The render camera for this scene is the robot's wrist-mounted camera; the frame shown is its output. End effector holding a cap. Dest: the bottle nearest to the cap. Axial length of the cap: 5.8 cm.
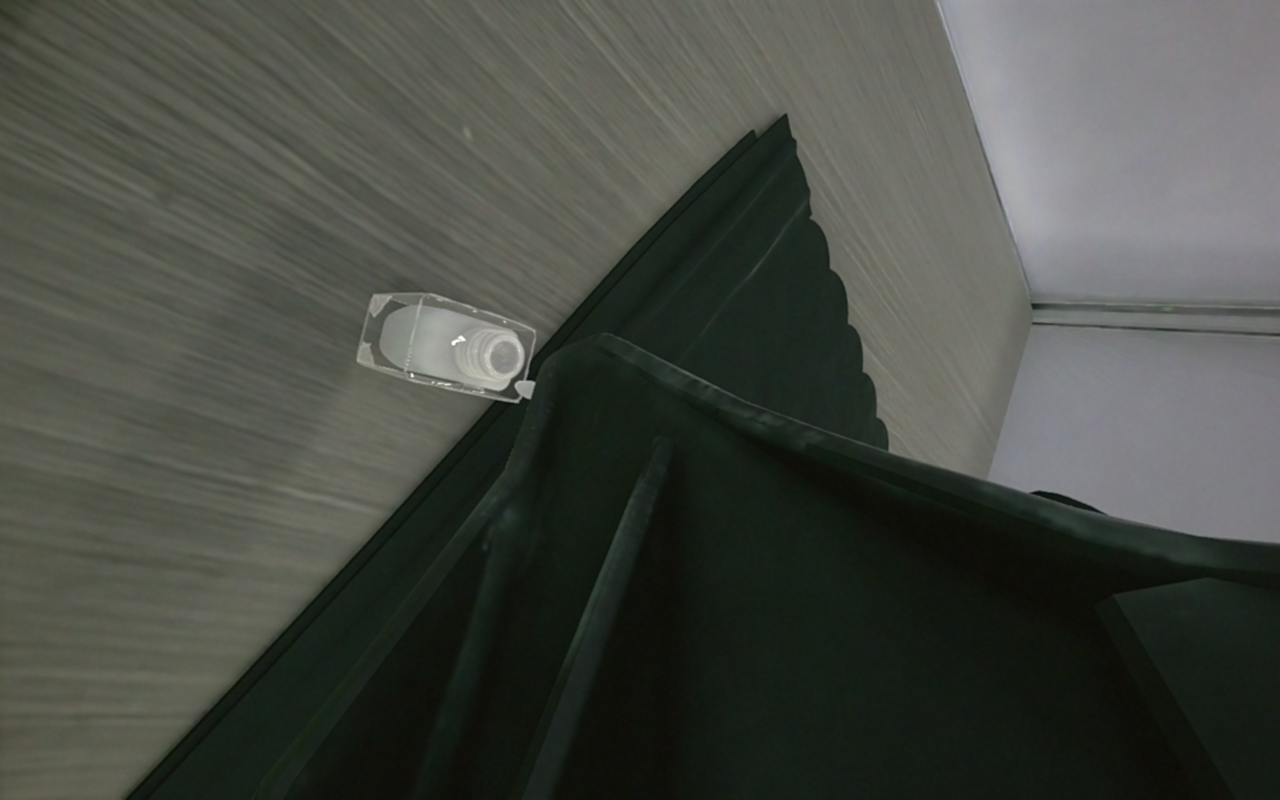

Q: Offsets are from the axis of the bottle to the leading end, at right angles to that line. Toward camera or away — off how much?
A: 5 mm away from the camera.

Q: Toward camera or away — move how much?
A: 5 mm toward the camera.

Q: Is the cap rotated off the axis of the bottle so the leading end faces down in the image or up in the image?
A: Up

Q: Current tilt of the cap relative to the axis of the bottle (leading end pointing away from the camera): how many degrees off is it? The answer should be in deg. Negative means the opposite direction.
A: 2

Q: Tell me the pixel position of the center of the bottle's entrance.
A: [505, 357]

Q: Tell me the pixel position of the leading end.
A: [519, 385]

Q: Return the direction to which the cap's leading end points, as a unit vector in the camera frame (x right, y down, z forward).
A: [-0.65, -0.23, 0.72]

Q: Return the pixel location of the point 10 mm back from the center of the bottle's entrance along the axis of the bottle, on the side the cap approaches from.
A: [531, 361]

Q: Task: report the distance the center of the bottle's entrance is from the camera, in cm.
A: 13.5 cm

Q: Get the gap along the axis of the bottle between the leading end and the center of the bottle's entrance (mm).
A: 1

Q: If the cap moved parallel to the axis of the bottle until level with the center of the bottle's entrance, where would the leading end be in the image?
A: [518, 385]

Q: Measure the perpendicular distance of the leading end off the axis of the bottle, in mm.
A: 7
